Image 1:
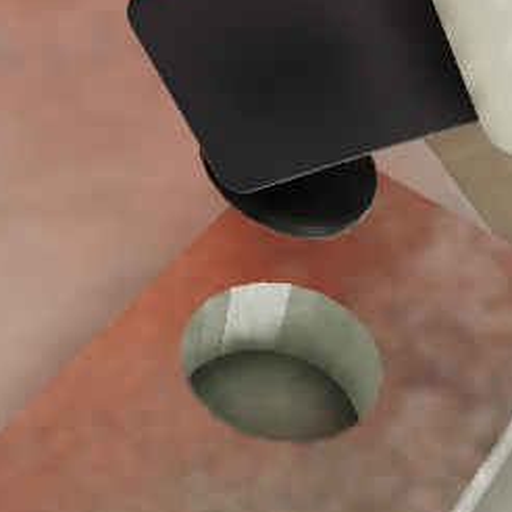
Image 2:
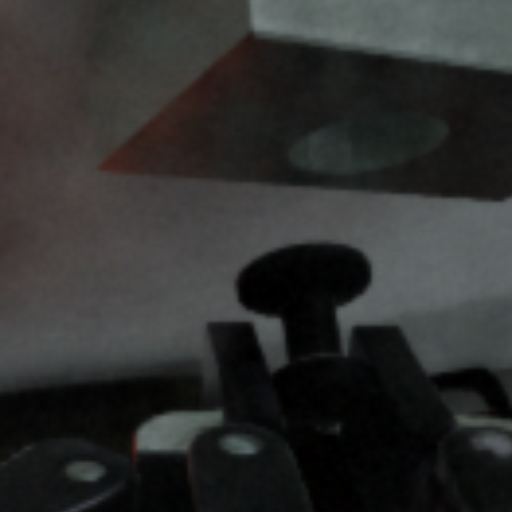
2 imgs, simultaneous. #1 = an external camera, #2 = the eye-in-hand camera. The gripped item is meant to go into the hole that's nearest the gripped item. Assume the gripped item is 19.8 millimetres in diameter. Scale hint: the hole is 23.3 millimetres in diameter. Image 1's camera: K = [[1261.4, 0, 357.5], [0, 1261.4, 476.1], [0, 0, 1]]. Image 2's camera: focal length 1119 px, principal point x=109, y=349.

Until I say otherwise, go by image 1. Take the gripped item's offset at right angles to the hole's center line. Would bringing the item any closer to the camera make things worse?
No
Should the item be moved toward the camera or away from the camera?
toward the camera
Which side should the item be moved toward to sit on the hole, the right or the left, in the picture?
right
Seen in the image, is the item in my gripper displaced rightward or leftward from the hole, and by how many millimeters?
Leftward, 4 mm
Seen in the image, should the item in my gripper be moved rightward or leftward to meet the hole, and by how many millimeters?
Rightward, 4 mm
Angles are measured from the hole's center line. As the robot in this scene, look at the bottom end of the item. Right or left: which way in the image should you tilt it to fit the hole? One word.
right
